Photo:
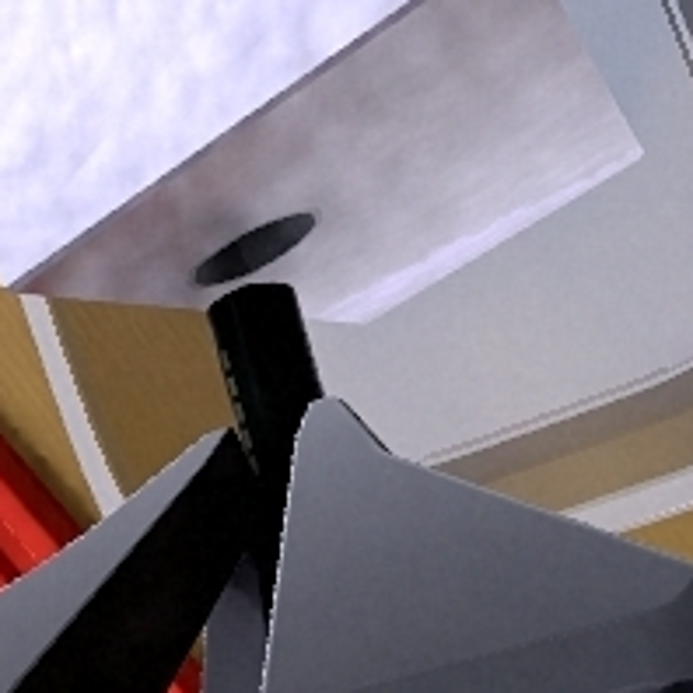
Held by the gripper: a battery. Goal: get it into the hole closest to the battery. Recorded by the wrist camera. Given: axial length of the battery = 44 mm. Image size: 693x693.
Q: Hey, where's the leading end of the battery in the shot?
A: (247, 289)

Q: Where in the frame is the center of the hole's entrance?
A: (254, 251)

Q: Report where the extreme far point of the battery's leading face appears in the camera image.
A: (253, 302)

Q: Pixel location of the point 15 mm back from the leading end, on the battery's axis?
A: (282, 415)

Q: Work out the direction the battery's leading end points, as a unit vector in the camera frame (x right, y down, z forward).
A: [-0.26, -0.94, 0.21]

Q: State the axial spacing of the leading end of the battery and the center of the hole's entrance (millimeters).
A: 3.3 mm

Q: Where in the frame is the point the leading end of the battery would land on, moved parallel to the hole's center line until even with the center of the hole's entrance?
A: (233, 263)

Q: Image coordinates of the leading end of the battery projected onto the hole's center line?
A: (267, 277)

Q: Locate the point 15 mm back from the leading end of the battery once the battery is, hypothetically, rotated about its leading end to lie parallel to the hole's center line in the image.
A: (309, 407)

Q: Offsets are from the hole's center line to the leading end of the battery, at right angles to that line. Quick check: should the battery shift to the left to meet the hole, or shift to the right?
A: It should shift to the right.

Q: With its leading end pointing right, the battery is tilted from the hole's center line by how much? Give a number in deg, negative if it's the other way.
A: 11.2

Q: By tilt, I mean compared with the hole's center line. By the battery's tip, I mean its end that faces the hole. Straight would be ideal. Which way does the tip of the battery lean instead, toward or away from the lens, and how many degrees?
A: Away from the lens, 5.5°

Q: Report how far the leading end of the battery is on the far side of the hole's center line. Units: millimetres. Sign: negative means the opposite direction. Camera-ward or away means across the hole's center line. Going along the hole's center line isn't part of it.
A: 0.4
